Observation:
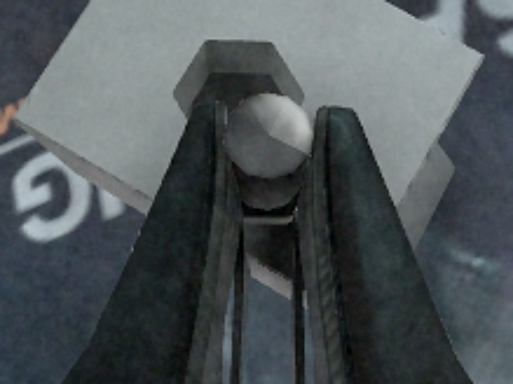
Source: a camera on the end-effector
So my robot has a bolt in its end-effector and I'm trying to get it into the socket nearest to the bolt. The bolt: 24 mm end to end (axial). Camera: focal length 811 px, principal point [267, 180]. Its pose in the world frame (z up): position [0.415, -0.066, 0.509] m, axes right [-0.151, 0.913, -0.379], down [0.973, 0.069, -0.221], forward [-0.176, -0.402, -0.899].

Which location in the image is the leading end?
[265, 183]
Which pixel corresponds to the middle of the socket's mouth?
[239, 95]
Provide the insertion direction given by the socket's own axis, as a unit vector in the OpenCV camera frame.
[-0.02, 0.18, 0.98]
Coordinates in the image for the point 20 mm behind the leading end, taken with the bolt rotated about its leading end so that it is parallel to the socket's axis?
[267, 150]
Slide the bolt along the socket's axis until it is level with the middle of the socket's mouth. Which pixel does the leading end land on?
[264, 187]
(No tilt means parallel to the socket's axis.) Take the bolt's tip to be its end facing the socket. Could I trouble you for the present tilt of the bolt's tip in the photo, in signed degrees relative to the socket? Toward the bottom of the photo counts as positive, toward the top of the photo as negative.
+2°
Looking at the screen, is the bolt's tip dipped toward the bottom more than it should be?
Yes
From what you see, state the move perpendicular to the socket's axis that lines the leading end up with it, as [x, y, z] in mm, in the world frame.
[-11.6, -4.8, 2.1]
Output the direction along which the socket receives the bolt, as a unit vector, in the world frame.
[0.00, -0.40, -0.92]
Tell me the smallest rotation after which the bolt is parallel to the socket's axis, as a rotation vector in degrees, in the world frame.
[0, 1, -1]
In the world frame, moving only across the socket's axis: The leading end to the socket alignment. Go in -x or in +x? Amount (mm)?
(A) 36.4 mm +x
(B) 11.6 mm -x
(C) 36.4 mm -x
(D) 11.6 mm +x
B
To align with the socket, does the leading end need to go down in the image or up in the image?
Up
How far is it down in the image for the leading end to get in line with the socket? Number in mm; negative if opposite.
-12.2
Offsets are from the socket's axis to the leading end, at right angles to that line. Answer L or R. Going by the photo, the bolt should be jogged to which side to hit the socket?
L
